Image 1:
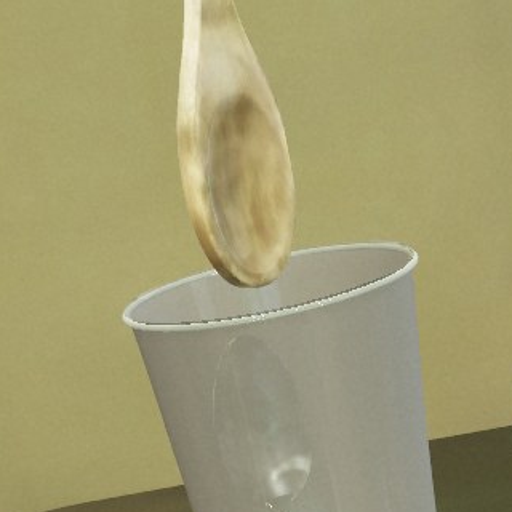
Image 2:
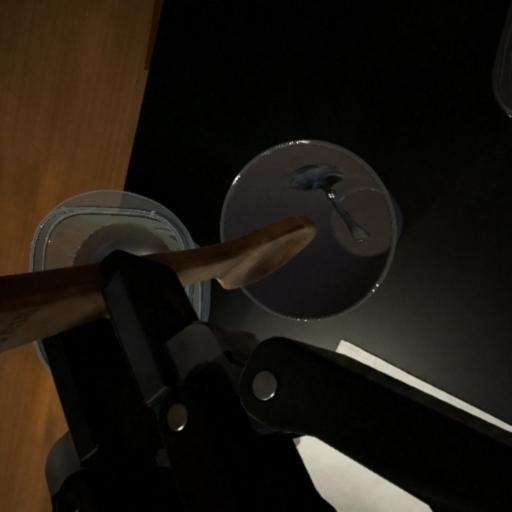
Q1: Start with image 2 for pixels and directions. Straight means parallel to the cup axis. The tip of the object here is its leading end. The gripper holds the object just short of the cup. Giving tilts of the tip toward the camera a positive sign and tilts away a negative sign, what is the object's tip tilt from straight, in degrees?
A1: -3.7°
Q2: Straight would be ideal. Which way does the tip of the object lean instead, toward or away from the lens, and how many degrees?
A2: Away from the lens, 3.7°
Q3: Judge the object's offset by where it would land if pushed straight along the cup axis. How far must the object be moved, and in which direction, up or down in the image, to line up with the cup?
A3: 7.9 mm up
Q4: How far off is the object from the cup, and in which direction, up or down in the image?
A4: 7.9 mm down
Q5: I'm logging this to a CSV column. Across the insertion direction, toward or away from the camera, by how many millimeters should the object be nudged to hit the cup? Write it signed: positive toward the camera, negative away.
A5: 7.0
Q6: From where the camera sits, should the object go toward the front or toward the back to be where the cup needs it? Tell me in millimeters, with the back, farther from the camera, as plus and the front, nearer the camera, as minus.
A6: -7.0 mm
